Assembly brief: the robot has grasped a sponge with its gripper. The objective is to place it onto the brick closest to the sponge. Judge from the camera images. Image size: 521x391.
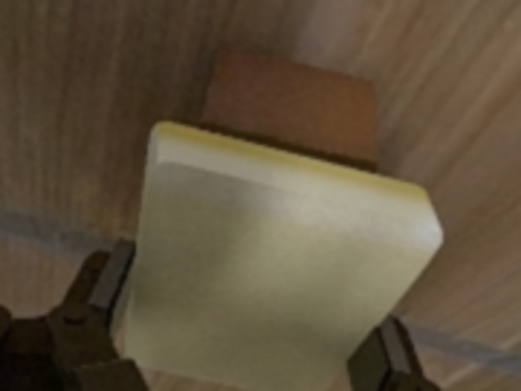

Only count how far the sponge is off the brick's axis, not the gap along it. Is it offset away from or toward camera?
Toward
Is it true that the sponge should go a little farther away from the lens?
Yes
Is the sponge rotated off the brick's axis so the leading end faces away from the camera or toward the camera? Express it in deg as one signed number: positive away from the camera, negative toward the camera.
3
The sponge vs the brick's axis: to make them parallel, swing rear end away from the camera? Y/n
yes
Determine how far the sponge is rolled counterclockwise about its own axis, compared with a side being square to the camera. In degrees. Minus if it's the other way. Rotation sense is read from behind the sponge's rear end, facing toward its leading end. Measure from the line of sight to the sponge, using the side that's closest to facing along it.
-9
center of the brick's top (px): (253, 244)
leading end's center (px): (250, 266)
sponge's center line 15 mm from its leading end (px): (244, 306)
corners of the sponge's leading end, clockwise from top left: (156, 114), (428, 184), (307, 360), (128, 322)
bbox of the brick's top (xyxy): [166, 118, 381, 325]
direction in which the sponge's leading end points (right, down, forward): [0.10, -0.73, 0.68]
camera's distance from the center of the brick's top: 19.0 cm
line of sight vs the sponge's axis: 53°
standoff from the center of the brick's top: 15.1 mm
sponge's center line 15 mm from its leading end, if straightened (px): (244, 307)
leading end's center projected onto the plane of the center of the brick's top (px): (255, 229)
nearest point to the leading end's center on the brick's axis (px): (248, 281)
